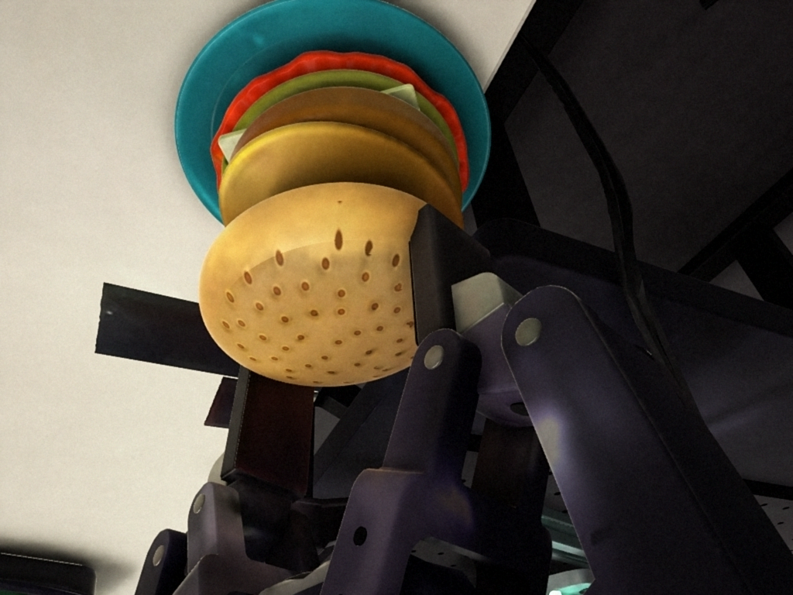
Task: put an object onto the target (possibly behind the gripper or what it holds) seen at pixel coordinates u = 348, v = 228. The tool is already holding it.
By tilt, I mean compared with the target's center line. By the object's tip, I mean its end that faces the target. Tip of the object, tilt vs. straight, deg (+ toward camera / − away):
3°

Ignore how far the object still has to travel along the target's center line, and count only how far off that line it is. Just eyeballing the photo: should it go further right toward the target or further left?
It should go further right.

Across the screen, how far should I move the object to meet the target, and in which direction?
3.3 mm to the right

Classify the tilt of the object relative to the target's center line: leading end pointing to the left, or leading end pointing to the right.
left

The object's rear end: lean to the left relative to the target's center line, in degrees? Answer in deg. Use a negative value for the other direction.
-4

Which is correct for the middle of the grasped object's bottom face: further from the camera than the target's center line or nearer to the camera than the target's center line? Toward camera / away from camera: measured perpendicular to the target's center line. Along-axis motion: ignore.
further

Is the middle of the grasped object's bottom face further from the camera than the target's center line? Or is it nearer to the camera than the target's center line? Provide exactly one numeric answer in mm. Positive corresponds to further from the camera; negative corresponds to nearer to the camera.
+3.3

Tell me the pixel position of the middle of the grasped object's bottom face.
[337, 279]

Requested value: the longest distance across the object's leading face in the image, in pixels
261 px

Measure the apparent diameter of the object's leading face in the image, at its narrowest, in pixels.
170 px

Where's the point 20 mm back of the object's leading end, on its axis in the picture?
[343, 341]

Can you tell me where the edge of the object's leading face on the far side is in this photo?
[338, 350]

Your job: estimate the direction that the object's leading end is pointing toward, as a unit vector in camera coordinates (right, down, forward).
[-0.14, -0.78, 0.61]

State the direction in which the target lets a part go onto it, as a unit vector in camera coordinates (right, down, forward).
[-0.07, -0.74, 0.67]

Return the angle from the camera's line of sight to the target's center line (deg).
41°

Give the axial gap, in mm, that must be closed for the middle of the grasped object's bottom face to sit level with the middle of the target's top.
16.5 mm

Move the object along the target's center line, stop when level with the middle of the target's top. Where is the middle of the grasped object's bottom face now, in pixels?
[336, 237]

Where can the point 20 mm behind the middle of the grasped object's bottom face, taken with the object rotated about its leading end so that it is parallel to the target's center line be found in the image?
[337, 339]
